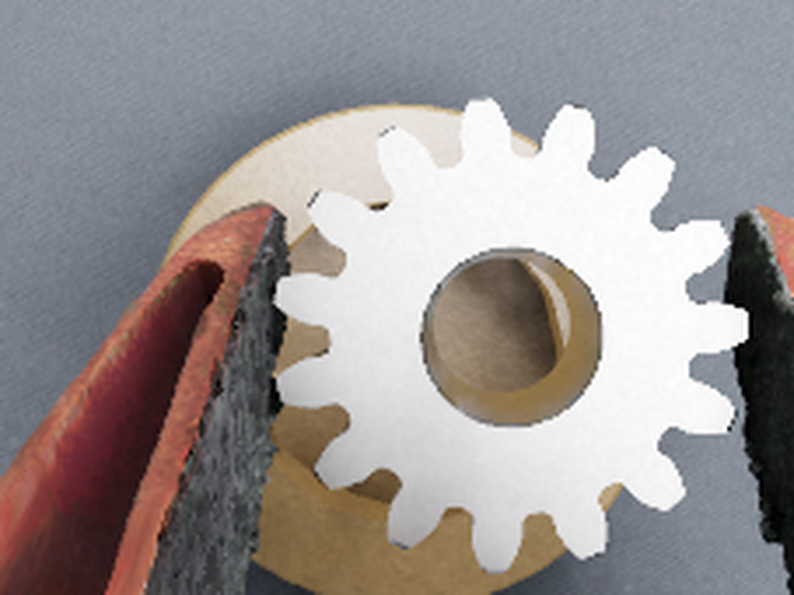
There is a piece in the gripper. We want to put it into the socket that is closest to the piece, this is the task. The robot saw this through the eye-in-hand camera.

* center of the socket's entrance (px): [400, 365]
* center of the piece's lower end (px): [501, 325]
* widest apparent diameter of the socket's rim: 329 px
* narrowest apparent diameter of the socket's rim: 318 px
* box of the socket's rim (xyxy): [238, 201, 566, 522]
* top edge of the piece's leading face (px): [500, 136]
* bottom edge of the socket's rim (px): [402, 524]
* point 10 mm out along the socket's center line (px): [399, 376]
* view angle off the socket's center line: 8 deg
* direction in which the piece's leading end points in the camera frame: [-0.03, 0.20, 0.98]
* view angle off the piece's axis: 3 deg
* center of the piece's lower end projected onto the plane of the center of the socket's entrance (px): [481, 302]
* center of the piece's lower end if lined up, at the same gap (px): [396, 406]
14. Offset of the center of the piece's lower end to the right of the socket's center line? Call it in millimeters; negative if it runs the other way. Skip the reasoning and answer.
+12
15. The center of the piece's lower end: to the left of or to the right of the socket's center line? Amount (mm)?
right, 12 mm
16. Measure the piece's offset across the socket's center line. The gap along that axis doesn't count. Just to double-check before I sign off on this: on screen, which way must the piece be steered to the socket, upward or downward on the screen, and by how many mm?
Downward, 9 mm
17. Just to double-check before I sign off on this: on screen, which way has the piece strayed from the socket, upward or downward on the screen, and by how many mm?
Upward, 9 mm
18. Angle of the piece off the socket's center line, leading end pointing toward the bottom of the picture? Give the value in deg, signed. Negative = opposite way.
+3
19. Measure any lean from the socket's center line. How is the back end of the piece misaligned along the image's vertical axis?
Tilted up
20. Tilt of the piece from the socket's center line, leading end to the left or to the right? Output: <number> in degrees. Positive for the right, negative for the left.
+3
